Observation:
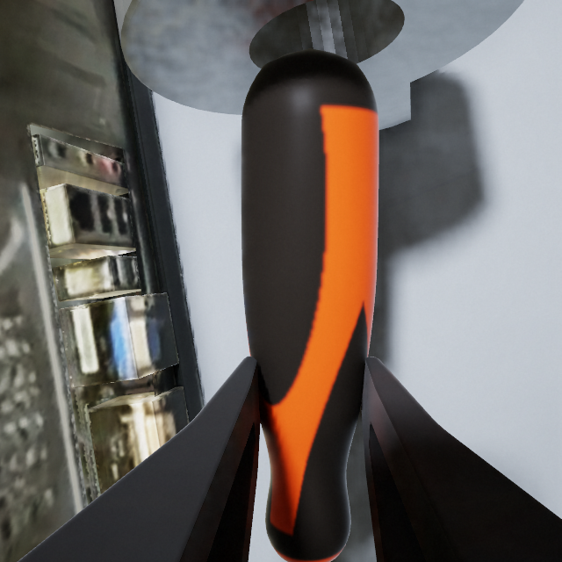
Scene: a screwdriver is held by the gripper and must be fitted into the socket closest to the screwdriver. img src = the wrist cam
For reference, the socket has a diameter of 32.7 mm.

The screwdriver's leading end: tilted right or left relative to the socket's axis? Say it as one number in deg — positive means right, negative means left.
10

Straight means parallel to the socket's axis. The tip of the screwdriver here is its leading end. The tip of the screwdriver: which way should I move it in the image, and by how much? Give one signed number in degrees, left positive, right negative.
10°

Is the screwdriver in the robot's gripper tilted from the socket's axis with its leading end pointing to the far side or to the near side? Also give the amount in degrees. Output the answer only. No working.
10 degrees to the near side
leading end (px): (309, 48)
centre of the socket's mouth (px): (325, 40)
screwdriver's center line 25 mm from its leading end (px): (309, 169)

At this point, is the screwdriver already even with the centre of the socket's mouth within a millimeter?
yes
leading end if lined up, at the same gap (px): (326, 45)
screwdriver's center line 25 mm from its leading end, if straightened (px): (329, 164)
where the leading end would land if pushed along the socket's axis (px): (309, 44)
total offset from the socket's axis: 3.6 mm
